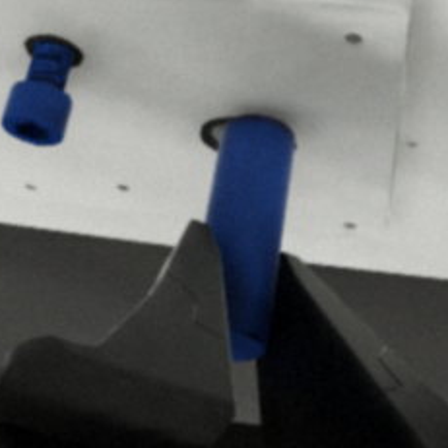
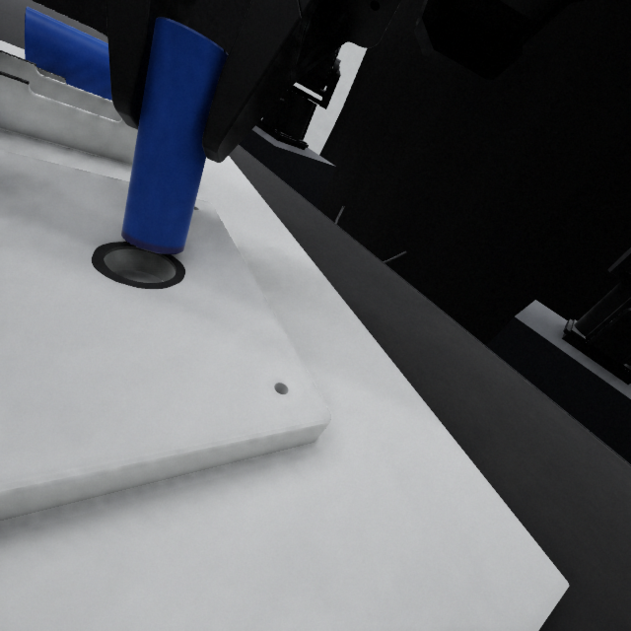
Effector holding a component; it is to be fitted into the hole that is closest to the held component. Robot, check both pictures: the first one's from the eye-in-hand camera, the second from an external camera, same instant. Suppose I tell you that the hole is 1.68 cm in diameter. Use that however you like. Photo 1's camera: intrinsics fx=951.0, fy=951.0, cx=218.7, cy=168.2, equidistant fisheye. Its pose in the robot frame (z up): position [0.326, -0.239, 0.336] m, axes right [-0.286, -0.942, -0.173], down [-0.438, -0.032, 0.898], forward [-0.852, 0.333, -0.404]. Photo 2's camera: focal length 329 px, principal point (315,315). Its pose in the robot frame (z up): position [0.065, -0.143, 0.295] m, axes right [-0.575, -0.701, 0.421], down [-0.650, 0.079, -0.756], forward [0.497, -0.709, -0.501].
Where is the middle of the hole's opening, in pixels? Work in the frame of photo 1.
(248,140)
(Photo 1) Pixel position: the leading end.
(258,135)
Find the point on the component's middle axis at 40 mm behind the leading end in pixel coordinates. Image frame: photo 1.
(231,300)
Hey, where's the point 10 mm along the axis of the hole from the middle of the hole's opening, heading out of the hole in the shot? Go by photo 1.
(240,180)
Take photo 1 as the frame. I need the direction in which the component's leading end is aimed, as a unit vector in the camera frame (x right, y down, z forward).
[0.16, -0.82, 0.55]
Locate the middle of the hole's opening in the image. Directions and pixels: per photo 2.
(141,263)
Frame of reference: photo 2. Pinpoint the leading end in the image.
(153,243)
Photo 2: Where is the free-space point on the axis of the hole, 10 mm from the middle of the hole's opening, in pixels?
(148,230)
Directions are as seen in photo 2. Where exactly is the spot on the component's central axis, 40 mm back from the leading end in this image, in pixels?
(185,86)
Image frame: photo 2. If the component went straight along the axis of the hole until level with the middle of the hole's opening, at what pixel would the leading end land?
(152,250)
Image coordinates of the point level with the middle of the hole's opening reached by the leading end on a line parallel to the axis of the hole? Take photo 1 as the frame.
(260,125)
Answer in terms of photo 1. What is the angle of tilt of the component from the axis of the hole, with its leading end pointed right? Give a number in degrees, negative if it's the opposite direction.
0
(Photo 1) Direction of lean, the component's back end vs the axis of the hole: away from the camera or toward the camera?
toward
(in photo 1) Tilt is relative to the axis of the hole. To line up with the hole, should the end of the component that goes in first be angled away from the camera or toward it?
toward
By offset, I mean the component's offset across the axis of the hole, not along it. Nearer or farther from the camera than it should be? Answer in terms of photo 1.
nearer
